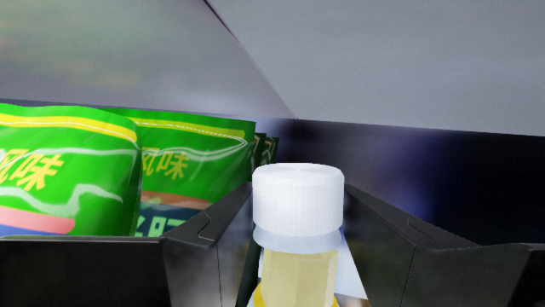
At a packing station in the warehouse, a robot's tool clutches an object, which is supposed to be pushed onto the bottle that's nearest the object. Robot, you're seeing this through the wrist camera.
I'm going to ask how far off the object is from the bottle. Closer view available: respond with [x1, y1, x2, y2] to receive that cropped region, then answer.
[240, 147, 400, 307]
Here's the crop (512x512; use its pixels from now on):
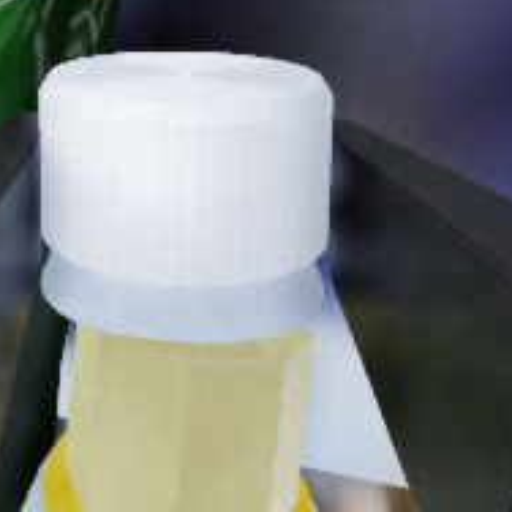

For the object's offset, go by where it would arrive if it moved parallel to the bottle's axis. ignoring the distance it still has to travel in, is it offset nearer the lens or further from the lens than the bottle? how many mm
nearer the lens, 2.7 mm

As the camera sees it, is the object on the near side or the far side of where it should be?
the near side

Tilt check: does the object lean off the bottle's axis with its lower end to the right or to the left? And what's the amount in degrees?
Right, 4.5°

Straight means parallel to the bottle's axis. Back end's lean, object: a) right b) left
b

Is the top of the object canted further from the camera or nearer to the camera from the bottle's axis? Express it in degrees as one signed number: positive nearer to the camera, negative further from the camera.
6.6

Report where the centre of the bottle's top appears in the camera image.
(193, 315)

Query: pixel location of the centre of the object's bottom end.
(180, 270)

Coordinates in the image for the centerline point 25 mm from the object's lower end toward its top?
(183, 83)

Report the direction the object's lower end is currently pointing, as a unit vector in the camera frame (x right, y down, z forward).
[0.00, 0.99, 0.12]

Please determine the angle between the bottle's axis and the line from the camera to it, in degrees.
69.5°

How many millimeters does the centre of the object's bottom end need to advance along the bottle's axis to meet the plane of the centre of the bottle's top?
6.6 mm

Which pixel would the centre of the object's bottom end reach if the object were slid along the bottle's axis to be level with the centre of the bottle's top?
(176, 320)
